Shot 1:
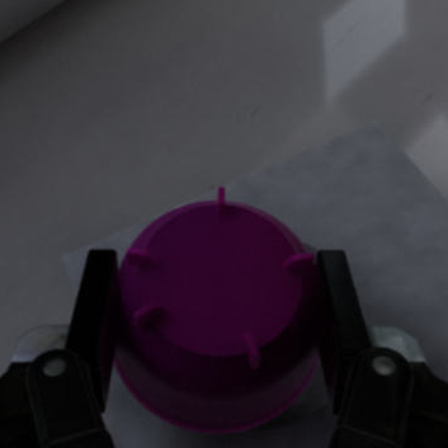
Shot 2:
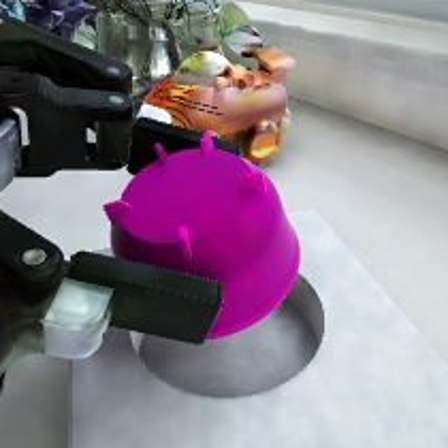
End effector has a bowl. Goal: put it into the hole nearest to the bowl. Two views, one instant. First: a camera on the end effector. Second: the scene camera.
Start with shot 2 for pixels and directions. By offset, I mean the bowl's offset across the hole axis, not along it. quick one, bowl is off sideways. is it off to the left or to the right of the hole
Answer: to the left

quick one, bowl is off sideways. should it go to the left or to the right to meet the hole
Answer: to the right

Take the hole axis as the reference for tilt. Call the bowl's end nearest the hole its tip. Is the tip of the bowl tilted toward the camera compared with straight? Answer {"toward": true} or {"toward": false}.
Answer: {"toward": false}

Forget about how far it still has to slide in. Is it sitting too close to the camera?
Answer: No

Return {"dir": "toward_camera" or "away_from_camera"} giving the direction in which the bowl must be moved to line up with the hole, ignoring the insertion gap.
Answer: {"dir": "toward_camera"}

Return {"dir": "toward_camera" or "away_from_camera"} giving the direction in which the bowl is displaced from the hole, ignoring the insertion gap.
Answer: {"dir": "away_from_camera"}

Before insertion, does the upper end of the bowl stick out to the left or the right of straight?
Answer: left

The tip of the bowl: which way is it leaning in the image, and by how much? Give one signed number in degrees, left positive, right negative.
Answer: -11°

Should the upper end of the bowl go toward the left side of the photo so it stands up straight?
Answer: No
